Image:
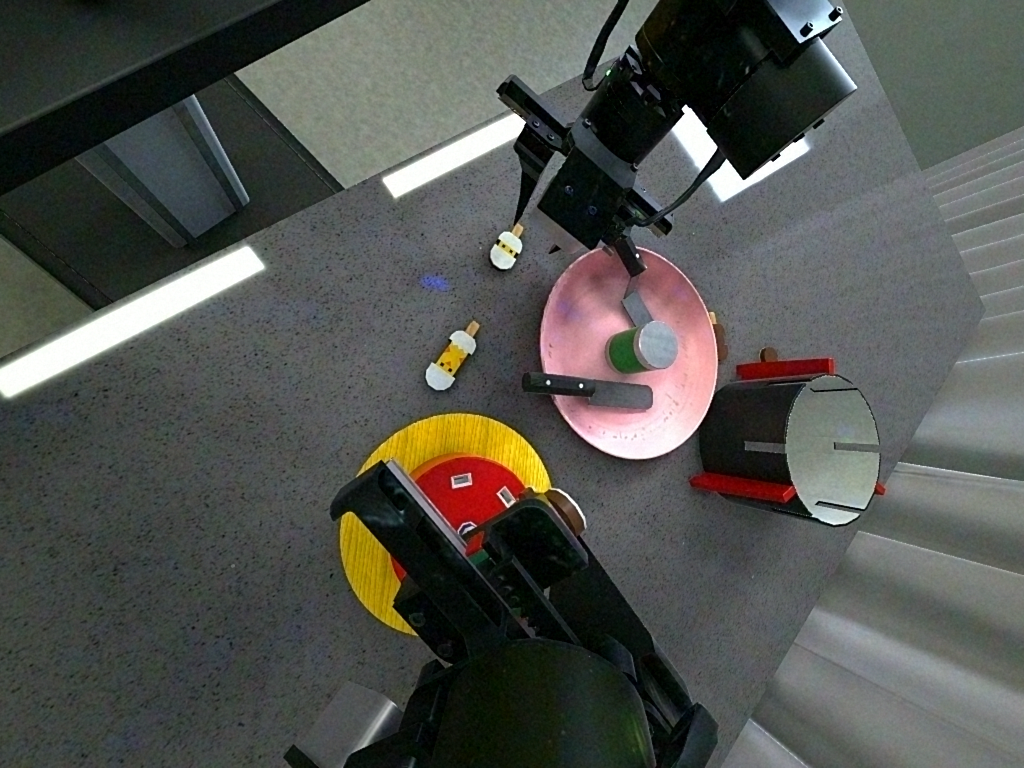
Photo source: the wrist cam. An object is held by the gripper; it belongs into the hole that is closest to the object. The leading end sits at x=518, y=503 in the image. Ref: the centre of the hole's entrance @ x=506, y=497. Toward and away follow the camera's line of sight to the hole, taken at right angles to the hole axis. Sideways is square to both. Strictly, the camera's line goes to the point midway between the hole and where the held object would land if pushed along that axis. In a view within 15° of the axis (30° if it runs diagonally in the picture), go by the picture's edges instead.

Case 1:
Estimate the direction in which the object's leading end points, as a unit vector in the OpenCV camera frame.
[-0.39, 0.19, 0.90]

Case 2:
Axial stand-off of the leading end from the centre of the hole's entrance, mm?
24.8 mm

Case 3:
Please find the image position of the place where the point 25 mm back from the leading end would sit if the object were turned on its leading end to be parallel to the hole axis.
x=534, y=512

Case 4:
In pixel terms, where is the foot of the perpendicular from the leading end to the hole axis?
x=519, y=504

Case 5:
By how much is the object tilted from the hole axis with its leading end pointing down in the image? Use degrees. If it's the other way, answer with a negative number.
7

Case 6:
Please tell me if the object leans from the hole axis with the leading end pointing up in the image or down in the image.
Down
